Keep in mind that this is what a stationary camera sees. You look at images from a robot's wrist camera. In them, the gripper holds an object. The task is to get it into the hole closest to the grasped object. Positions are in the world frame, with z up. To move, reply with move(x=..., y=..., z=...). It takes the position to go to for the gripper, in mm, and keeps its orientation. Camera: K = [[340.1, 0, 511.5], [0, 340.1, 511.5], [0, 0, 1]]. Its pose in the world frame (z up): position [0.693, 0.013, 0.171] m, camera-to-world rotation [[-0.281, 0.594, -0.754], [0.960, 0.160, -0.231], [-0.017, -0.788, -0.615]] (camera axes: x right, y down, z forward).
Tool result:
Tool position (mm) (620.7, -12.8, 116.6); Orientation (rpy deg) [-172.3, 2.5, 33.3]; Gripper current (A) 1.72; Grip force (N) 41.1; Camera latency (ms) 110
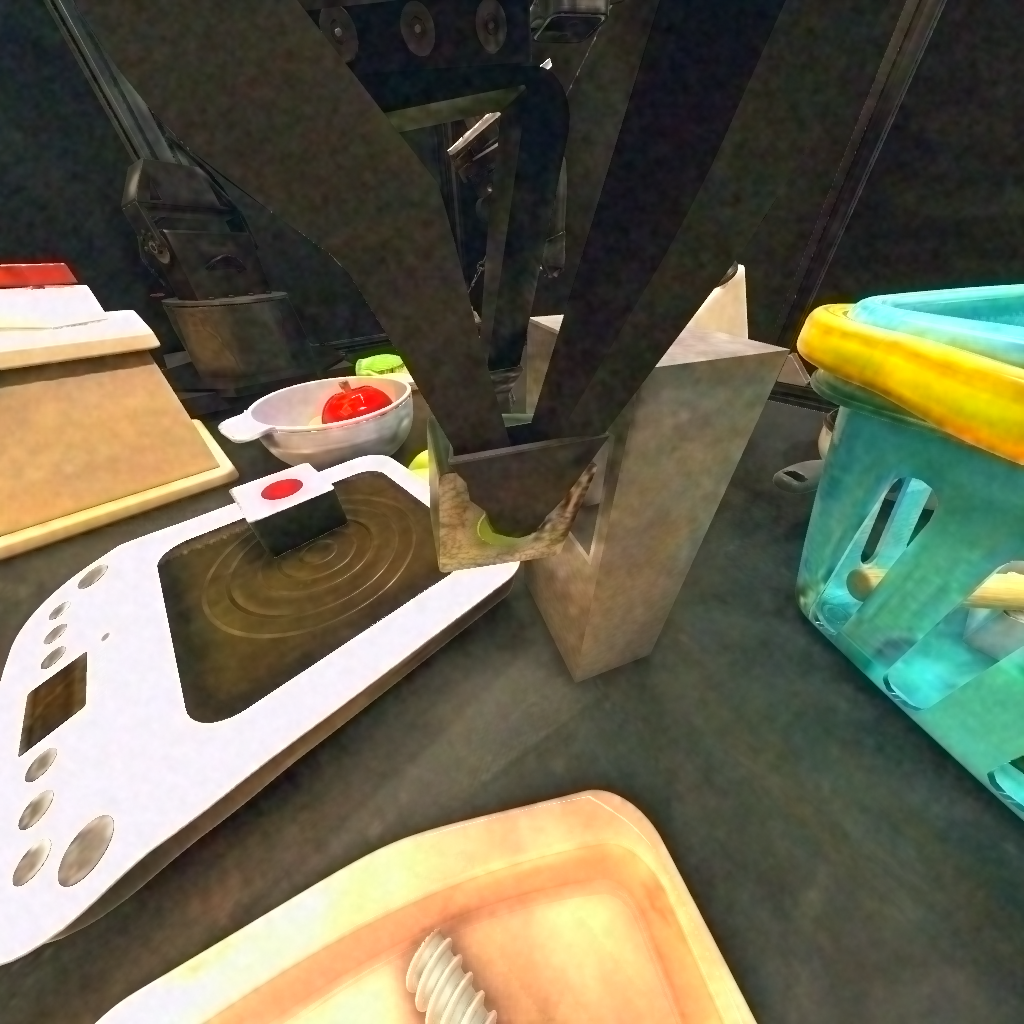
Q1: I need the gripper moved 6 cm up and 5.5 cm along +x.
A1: move(x=675.7, y=-12.8, z=176.6)

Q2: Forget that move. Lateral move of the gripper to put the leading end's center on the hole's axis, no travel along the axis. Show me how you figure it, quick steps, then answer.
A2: Now at (620.7, -12.8, 116.6)
Move by (0.0, 0.0, -0.1)
x: 620.7 + 0.0 = 620.7
y: -12.8 + 0.0 = -12.8
z: 116.6 - 0.1 = 116.5
=> move(x=620.7, y=-12.8, z=116.5)
